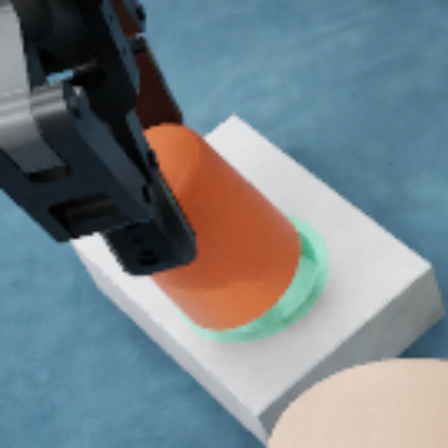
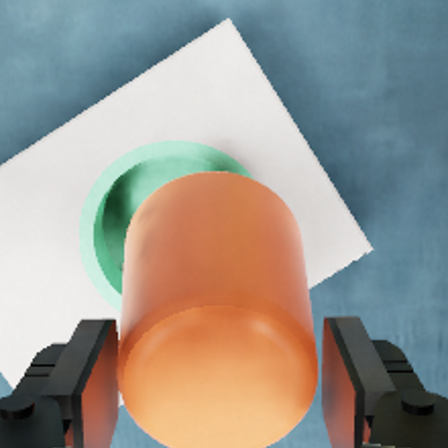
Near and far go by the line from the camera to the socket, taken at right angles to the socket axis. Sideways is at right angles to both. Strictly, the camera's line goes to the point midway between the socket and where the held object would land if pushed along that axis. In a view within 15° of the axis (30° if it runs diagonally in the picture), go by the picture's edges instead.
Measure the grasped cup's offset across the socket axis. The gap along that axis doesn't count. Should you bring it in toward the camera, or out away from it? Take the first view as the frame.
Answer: Out away from it

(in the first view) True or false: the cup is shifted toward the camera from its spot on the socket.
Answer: True

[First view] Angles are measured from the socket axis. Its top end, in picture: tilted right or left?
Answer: left

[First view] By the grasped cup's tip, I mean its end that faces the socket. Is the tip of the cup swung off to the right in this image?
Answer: Yes.
